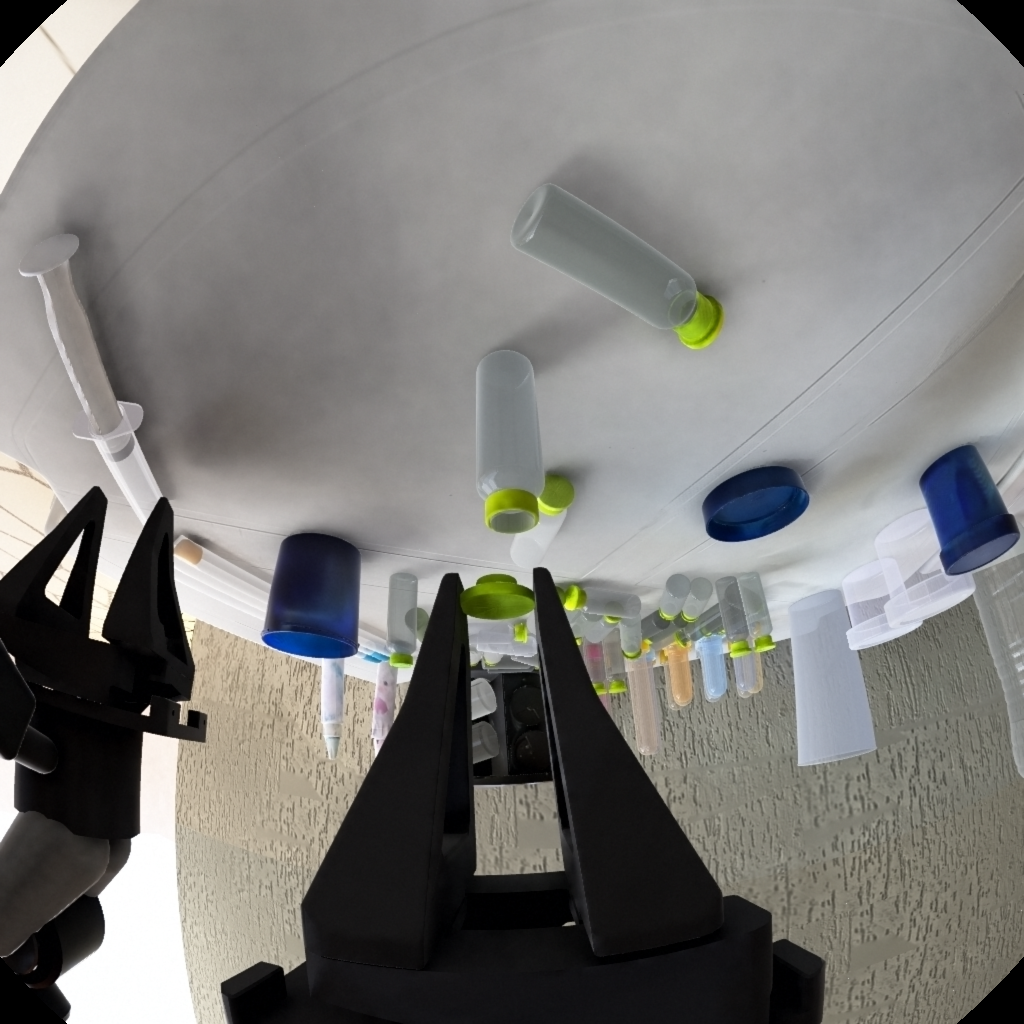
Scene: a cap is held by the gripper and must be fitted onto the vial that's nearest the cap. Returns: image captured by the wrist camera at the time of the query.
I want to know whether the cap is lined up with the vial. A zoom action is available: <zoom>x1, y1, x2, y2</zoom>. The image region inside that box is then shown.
<zoom>410, 440, 610, 640</zoom>
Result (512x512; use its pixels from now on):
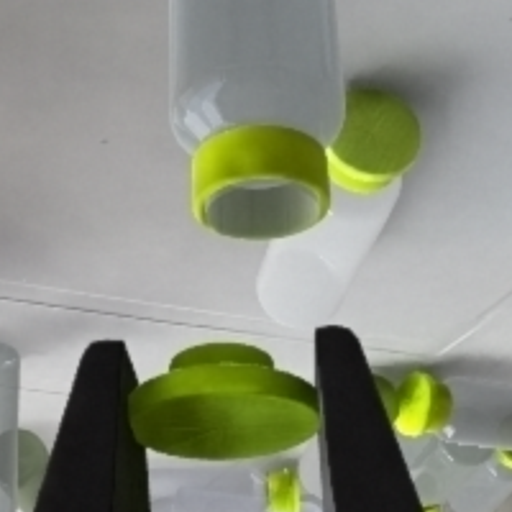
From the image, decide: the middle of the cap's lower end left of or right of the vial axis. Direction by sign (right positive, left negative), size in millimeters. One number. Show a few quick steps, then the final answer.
Leading end at (221, 362), vial at (262, 209)
Gap along the axis ≈ 18.6 mm
Pushed straight on, it lands at (214, 186)
Its miss has a component of 46.3 px left
Scale that way ≈ 9.97 px/mm
Offset = 46.3 / 9.97 = 4.6 mm
=> -4.6
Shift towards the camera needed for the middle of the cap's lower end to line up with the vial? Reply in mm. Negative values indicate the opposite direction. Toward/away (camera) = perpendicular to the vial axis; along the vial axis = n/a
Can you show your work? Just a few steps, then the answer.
Leading end at (221, 362), vial at (262, 209)
Gap along the axis ≈ 18.6 mm
Pushed straight on, it lands at (214, 186)
Its miss has a component of 25.7 px closer to the camera
Scale that way ≈ 4.95 px/mm
Offset = 25.7 / 4.95 = 5.2 mm
=> -5.2
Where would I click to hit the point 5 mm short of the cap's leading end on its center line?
(223, 413)
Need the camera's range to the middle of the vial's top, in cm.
12.2 cm
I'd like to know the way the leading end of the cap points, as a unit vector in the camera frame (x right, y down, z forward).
[-0.05, -0.85, 0.53]
